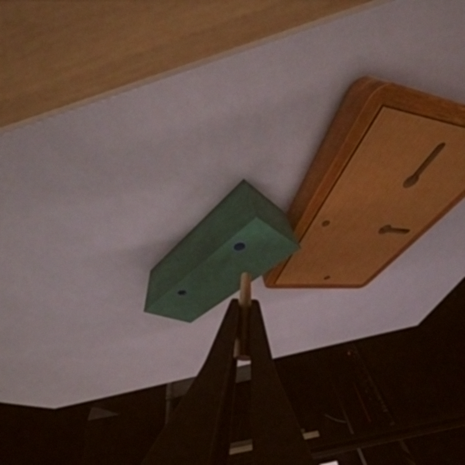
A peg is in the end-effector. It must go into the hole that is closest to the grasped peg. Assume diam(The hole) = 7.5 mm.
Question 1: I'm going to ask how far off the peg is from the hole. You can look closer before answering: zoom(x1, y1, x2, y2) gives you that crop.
zoom(190, 230, 300, 340)
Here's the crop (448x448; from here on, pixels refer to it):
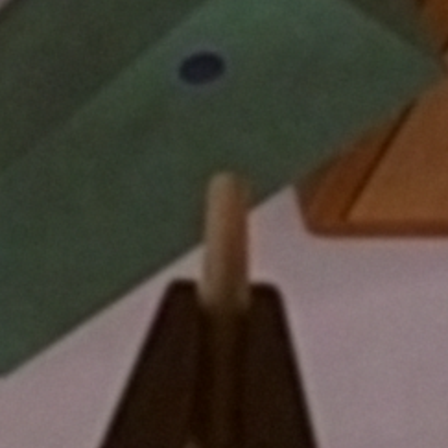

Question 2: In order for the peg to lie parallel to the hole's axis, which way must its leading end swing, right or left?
Left

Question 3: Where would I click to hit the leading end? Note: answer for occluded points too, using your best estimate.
[228, 183]

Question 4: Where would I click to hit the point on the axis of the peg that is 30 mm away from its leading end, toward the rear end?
[220, 414]

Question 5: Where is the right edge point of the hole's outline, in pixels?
[226, 63]

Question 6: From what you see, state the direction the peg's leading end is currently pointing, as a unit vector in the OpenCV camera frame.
[0.08, -0.71, 0.70]

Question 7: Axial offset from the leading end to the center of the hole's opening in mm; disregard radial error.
20.9 mm

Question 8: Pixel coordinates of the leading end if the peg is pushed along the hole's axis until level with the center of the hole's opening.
[203, 69]
